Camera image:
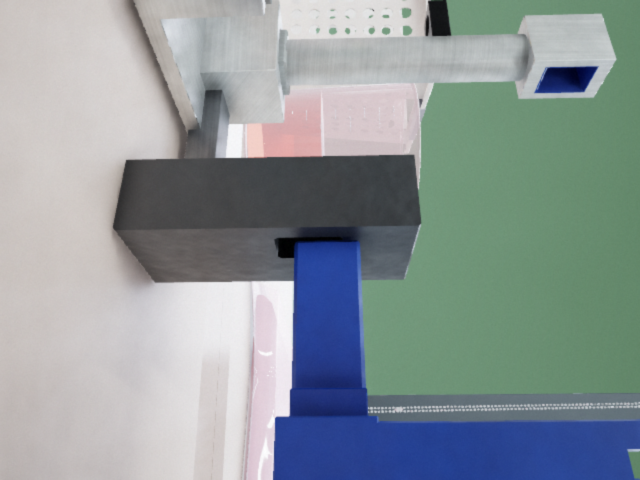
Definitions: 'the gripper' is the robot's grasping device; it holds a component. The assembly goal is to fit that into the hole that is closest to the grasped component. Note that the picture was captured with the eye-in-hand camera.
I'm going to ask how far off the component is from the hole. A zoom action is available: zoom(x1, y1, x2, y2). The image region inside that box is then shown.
zoom(120, 170, 430, 480)
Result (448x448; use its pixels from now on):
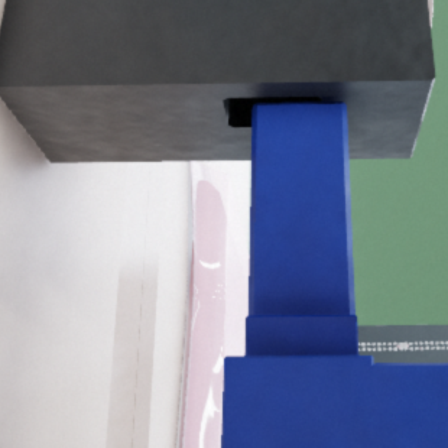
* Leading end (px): (299, 113)
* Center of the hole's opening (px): (273, 112)
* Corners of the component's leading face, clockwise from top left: (251, 100), (346, 98), (344, 126), (256, 127)
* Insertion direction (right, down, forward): [0.00, -0.89, 0.46]
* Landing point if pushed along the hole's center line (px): (299, 108)
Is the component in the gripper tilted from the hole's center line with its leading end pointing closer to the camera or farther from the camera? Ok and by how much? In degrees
Closer, 0.1°
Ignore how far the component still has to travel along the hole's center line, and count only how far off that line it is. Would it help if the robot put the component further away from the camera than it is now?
Yes
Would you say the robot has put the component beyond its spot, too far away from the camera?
No
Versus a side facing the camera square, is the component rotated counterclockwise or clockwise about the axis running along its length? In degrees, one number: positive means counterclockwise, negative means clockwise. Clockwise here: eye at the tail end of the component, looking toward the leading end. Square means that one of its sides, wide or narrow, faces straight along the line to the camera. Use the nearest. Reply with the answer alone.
0.7
